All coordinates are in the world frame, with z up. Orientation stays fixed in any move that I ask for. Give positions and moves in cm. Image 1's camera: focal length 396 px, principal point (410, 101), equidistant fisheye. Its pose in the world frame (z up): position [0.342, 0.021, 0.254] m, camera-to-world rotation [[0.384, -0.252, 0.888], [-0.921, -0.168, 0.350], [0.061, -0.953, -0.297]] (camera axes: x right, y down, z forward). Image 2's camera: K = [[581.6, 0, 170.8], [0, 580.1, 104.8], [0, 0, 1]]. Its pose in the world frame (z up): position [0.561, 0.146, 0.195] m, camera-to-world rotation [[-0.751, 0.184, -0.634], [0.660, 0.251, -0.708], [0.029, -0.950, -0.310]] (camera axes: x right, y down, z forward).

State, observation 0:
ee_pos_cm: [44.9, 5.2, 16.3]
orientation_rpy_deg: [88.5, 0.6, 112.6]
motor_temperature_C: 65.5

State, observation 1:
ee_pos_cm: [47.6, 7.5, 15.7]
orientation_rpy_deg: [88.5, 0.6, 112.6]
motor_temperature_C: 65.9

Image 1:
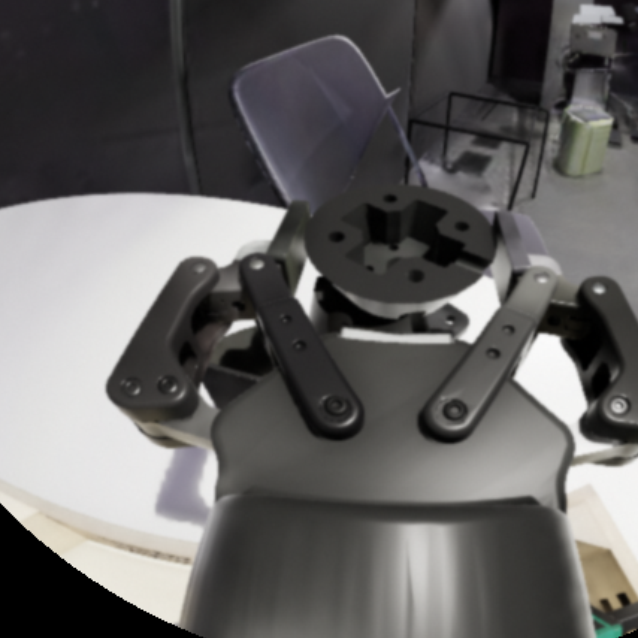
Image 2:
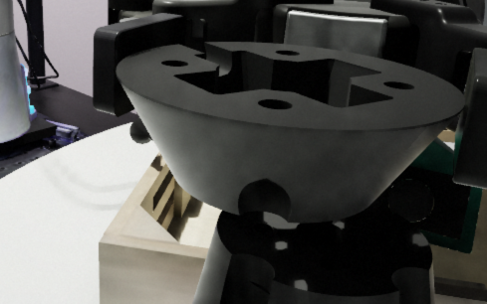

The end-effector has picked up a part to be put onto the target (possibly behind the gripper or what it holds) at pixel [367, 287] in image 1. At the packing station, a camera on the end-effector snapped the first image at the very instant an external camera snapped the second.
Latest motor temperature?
65.9 C

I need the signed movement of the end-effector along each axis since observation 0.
[2.7, 2.3, -0.6]

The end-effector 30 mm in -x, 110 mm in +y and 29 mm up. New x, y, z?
[44.6, 18.5, 18.6]
